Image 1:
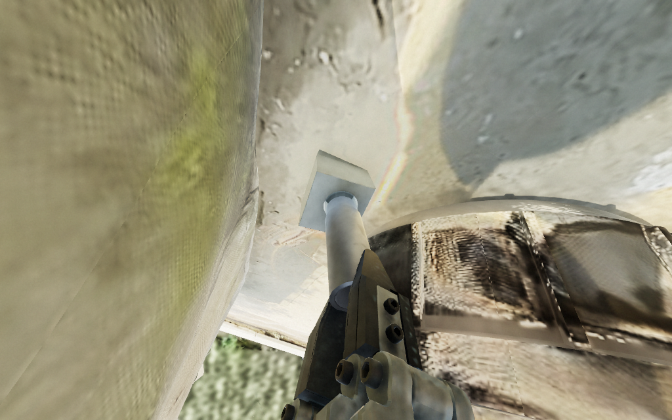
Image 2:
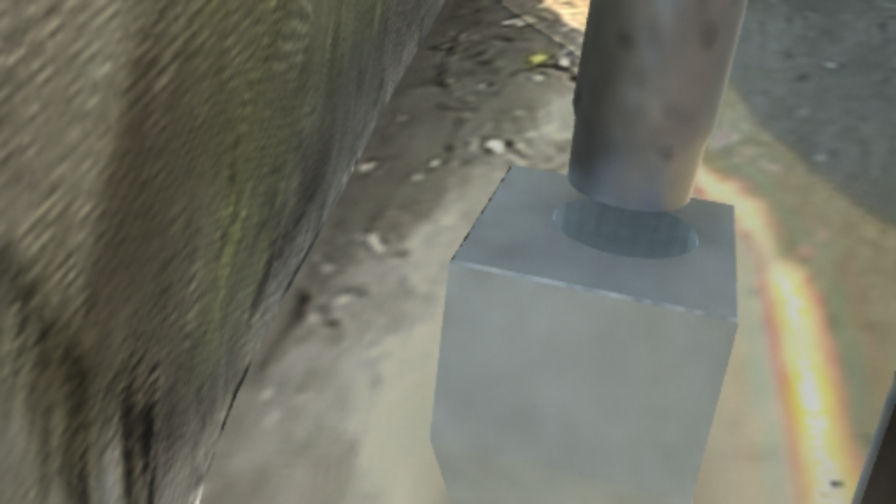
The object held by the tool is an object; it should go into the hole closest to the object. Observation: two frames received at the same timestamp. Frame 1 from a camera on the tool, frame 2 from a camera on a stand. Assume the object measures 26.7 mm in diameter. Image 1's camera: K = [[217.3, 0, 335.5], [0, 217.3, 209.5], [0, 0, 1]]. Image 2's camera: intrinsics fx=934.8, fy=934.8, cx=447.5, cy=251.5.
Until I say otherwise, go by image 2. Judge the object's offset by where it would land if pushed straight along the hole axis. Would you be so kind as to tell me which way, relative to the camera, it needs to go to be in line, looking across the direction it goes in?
Toward the camera
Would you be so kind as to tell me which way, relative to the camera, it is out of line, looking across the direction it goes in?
Away from the camera
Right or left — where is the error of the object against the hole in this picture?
Left
